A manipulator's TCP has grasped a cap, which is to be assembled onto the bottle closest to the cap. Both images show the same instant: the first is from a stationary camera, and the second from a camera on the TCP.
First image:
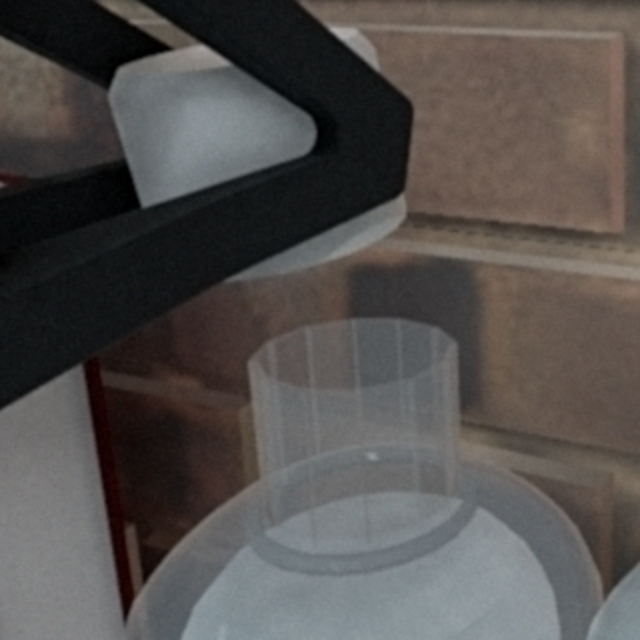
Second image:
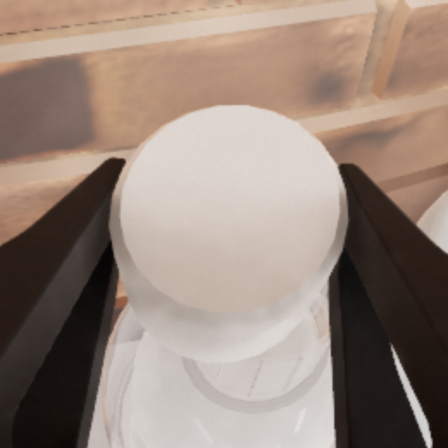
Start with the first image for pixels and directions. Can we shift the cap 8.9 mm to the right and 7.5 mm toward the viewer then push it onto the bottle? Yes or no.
No. Swing the cap's rear end 9° to the right and 4° away from the viewer, pivoting on its bottom. Then make that move, and guide it straight on.

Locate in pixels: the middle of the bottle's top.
(355, 351)

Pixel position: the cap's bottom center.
(288, 233)

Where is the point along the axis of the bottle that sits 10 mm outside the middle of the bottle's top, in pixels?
(351, 292)

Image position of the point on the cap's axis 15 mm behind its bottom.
(263, 142)

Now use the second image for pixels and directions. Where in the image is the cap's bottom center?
(222, 264)

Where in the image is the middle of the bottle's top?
(270, 293)

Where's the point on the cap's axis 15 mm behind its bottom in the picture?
(226, 237)

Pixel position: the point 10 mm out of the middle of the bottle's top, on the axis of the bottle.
(276, 273)

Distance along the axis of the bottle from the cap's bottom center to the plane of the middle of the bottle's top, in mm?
18.4 mm

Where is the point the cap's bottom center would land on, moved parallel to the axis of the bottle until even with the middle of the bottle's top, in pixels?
(216, 304)

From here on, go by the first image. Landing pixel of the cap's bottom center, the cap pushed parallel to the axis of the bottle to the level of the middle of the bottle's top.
(297, 340)
